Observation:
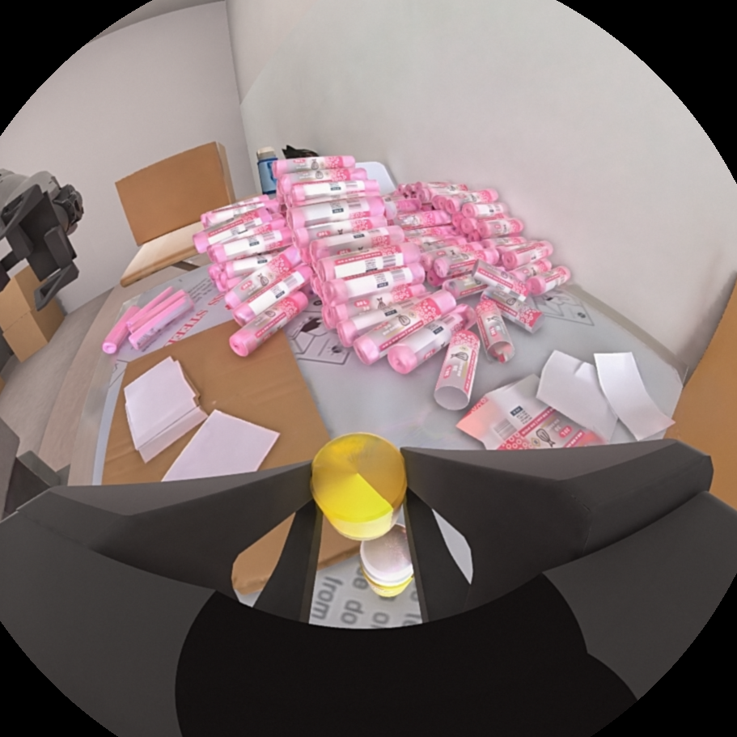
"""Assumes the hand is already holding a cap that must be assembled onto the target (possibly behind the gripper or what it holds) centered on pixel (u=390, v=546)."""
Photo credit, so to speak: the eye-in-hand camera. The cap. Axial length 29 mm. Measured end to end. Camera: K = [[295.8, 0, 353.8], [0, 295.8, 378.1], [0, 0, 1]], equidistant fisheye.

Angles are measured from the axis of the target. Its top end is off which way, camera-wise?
Toward the camera.
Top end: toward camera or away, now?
toward
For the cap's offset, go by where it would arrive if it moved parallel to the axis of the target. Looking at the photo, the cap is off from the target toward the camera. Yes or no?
No
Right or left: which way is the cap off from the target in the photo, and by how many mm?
Left, 7 mm
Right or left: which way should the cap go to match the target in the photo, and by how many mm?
Right, 7 mm
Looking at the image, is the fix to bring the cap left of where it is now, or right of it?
The fix is to bring it right.
